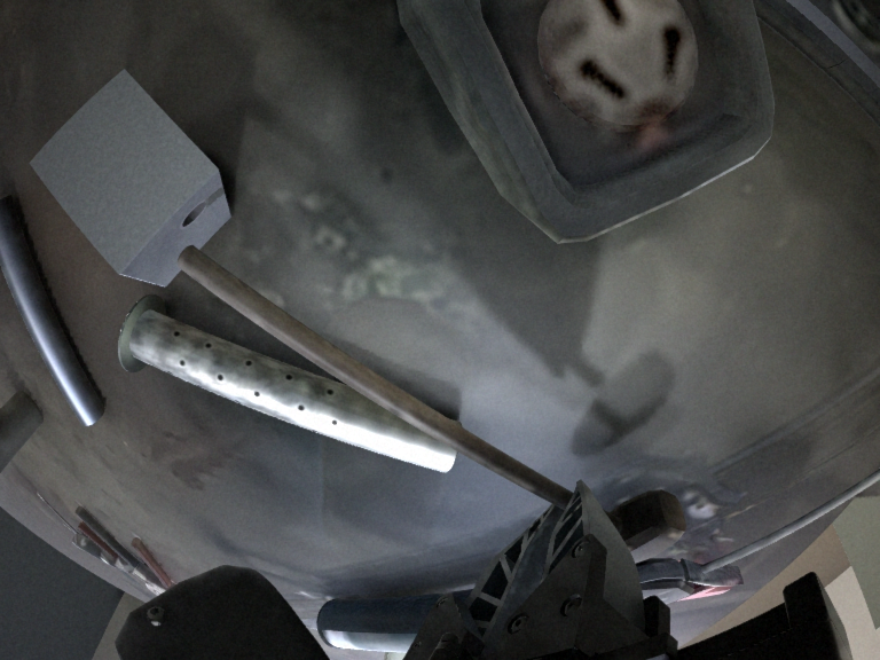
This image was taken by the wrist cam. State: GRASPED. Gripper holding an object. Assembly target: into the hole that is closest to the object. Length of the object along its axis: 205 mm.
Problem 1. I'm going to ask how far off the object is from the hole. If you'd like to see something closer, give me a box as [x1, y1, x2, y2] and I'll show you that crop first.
[80, 170, 250, 340]
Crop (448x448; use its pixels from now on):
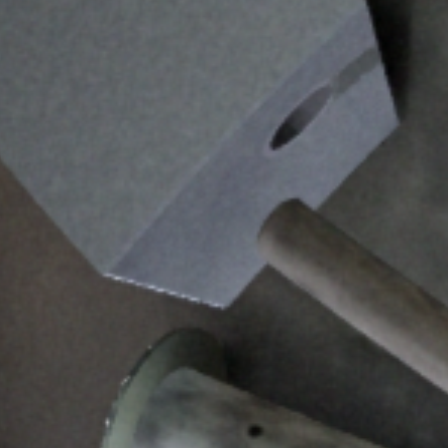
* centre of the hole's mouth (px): (301, 117)
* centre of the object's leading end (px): (272, 223)
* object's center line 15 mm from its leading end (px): (383, 301)
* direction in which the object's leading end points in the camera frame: [-0.79, -0.54, -0.28]
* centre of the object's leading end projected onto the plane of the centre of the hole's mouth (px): (227, 175)
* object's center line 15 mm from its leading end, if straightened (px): (370, 321)

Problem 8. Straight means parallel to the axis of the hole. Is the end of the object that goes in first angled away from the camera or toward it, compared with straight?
away

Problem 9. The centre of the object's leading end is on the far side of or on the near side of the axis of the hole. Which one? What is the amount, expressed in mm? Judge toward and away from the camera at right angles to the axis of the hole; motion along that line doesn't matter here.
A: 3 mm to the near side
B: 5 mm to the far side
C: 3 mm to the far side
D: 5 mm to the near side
D

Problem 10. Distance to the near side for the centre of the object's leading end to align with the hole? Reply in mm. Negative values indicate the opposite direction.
-5

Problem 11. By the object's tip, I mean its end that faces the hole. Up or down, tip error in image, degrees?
Down 9.5°

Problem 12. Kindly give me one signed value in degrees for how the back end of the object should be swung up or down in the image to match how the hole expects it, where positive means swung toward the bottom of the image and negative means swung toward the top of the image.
+9.5°
